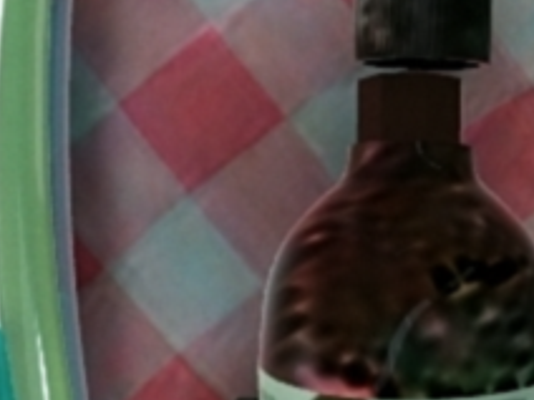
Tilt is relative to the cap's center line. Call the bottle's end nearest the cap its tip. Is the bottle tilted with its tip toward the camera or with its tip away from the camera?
It's tilted 8° with its tip away from the camera.
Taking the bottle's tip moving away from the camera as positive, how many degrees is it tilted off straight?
8°
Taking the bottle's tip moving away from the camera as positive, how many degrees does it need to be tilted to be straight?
-8°
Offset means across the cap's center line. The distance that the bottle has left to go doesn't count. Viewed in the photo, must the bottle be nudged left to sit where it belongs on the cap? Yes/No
No
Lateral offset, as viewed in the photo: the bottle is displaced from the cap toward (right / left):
Left
